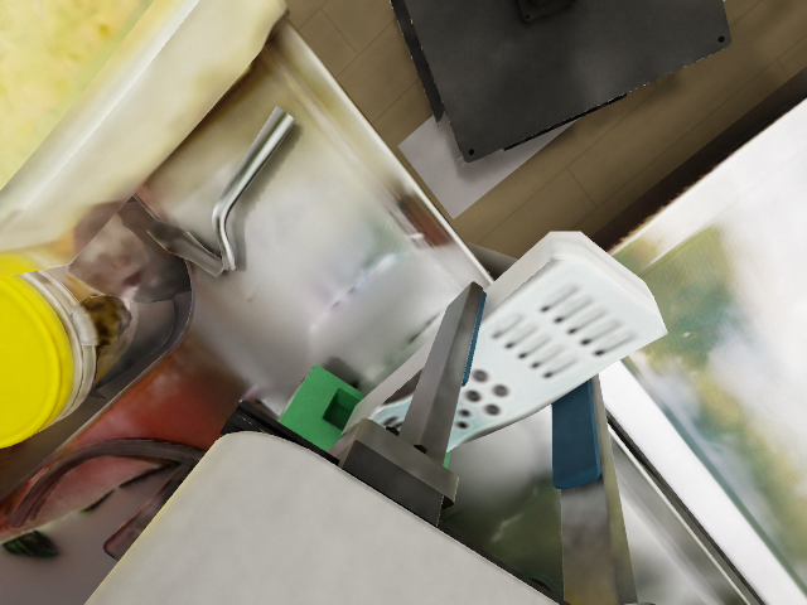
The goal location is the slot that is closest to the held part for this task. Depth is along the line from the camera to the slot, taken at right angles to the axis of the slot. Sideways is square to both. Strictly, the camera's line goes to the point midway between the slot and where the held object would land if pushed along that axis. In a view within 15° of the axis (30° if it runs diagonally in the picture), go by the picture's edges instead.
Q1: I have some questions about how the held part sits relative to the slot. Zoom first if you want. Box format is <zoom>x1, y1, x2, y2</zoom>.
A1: <zoom>270, 150, 690, 570</zoom>
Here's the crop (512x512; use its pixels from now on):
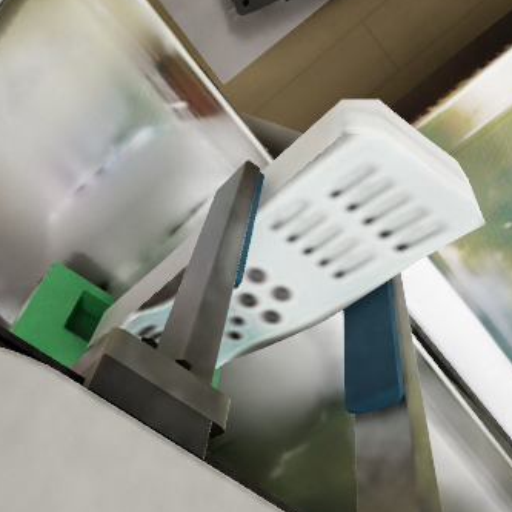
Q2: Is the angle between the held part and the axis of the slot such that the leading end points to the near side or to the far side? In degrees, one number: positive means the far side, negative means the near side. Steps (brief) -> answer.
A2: Leading end at [136, 357]
50 mm back along its center line: [190, 319]
If it were straight, that would be at [187, 318]
The difference has a component of 2.3 px to the far side
At about 1.57 px/mm, that's 2.3 / 1.57 = 1.5 mm
Its rear end leans asin(1.5 / 50) = 2° that way, so its leading end points to the near side
So: -2
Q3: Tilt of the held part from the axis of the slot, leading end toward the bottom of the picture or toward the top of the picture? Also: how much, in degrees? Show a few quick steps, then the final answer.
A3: Leading end at [136, 357]
50 mm back along its center line: [190, 319]
If it were straight, that would be at [187, 318]
The difference has a component of 2.6 px toward the bottom of the picture
At about 2.18 px/mm, that's 2.6 / 2.18 = 1.2 mm
Its rear end leans asin(1.2 / 50) = 1° that way, so its leading end points toward the top of the picture
So: 1° up
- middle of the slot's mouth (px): [115, 333]
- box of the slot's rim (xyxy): [62, 288, 163, 380]
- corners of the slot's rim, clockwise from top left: [83, 288], [163, 338], [150, 380], [62, 327]
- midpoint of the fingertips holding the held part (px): [307, 232]
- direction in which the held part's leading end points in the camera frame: [-0.54, 0.58, 0.61]
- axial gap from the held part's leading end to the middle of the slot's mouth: 6.1 mm
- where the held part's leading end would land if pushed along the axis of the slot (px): [131, 361]
